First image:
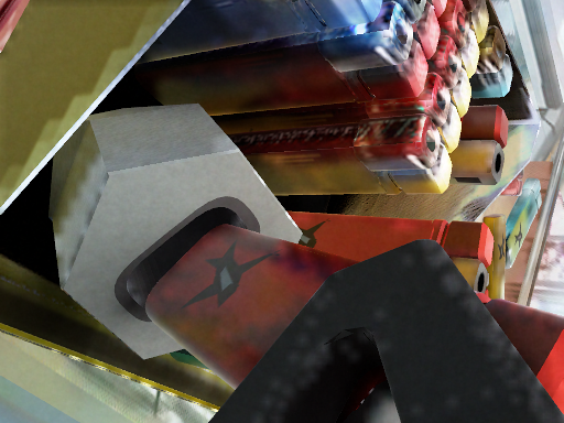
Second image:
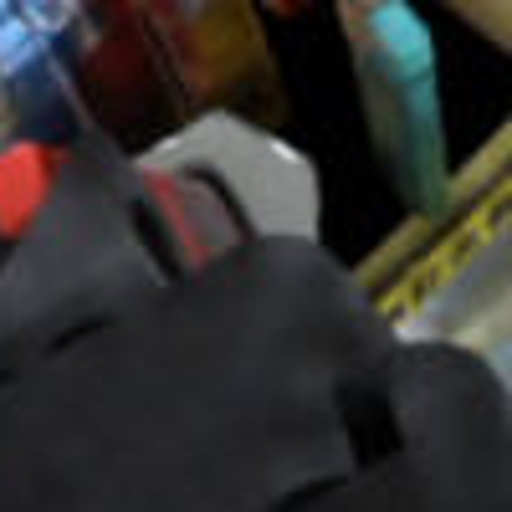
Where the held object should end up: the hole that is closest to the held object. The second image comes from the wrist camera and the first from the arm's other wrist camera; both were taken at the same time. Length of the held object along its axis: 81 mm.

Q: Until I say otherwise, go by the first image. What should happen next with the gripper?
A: Tilt the held object's tail end 14° to the left and 14° further from the camera, pivoting on its leading end. Then slide it straight in.
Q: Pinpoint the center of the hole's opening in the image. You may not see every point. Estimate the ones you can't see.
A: (189, 260)
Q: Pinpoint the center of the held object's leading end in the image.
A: (194, 275)
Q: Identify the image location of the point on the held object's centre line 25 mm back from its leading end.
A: (252, 304)
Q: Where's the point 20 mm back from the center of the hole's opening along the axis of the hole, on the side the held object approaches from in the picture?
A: (215, 315)
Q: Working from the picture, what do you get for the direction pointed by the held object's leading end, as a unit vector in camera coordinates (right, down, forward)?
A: [-0.48, -0.10, 0.87]
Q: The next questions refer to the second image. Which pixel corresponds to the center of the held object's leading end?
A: (215, 238)
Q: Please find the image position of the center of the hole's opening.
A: (216, 232)
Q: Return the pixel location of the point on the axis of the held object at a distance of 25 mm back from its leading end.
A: (172, 235)
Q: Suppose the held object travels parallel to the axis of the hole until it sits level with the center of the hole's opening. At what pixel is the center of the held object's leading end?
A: (216, 233)
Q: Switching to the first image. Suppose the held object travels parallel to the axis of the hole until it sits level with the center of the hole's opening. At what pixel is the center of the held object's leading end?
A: (188, 260)
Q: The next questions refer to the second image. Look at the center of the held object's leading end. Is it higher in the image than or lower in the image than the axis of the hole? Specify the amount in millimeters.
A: 0 mm
